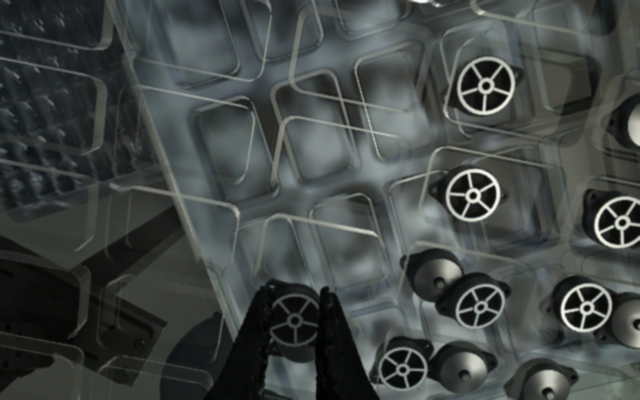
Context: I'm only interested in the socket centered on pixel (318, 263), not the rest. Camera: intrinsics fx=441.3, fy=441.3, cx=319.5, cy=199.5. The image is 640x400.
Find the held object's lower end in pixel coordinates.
(294, 311)

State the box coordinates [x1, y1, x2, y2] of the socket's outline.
[250, 213, 389, 311]

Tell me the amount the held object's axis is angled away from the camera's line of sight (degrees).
25

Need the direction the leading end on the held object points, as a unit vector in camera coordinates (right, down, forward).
[-0.08, -0.18, 0.98]

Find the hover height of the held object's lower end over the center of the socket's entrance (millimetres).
8.7

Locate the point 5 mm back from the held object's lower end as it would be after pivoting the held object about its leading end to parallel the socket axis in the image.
(293, 318)

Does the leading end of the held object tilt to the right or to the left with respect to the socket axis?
Left

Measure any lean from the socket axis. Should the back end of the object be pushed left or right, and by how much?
Left, 6°

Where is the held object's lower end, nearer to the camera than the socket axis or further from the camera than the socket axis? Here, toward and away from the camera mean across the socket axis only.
Further

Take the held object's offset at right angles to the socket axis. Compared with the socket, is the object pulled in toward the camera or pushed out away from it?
Pushed out

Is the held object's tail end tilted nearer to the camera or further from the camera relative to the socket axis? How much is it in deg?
2 degrees nearer
